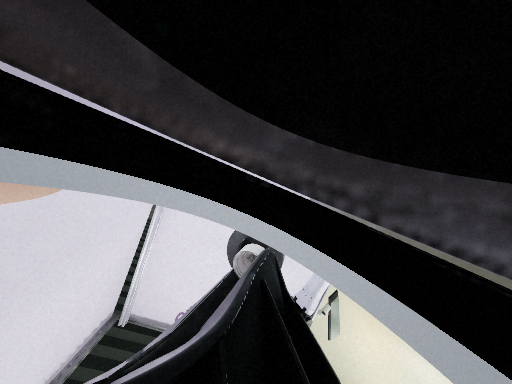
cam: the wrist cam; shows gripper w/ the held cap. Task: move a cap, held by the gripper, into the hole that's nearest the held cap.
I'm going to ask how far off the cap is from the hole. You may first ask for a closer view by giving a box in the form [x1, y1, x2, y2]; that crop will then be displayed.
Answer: [220, 200, 320, 300]
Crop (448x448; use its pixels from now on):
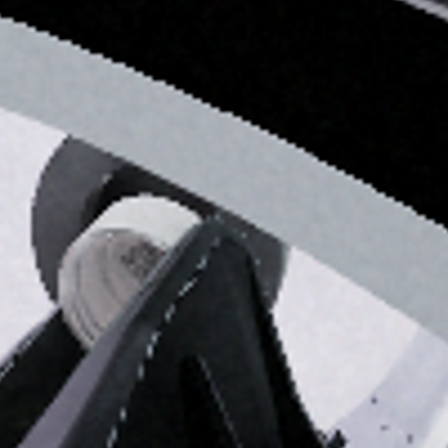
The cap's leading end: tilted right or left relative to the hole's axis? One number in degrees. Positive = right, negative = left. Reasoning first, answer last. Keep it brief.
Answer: Leading end at [159, 262]
10 mm back along its center line: [140, 292]
If it were straight, that would be at [142, 282]
The difference has a component of 2.8 px left
At about 5.17 px/mm, that's 2.8 / 5.17 = 0.5 mm
Its back end leans asin(0.5 / 10) = 3° that way, so its leading end points right
Answer: 3
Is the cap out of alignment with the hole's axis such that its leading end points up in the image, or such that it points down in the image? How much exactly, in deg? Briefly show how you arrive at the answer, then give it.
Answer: Leading end at [159, 262]
10 mm back along its center line: [140, 292]
If it were straight, that would be at [142, 282]
The difference has a component of 11.4 px down in the image
At about 5.5 px/mm, that's 11.4 / 5.5 = 2.1 mm
Its back end leans asin(2.1 / 10) = 12° that way, so its leading end points up in the image
Answer: up, 12°
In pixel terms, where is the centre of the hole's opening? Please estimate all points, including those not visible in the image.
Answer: [149, 240]
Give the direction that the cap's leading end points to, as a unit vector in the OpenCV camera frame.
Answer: [0.35, -0.18, 0.92]
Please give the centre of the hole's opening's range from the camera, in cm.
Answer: 16.0 cm
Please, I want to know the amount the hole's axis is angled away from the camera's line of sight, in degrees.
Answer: 27°
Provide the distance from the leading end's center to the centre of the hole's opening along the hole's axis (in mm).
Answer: 8.6 mm
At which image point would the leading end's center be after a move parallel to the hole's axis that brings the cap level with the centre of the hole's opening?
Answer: [171, 246]
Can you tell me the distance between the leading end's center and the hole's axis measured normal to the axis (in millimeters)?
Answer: 5.1 mm
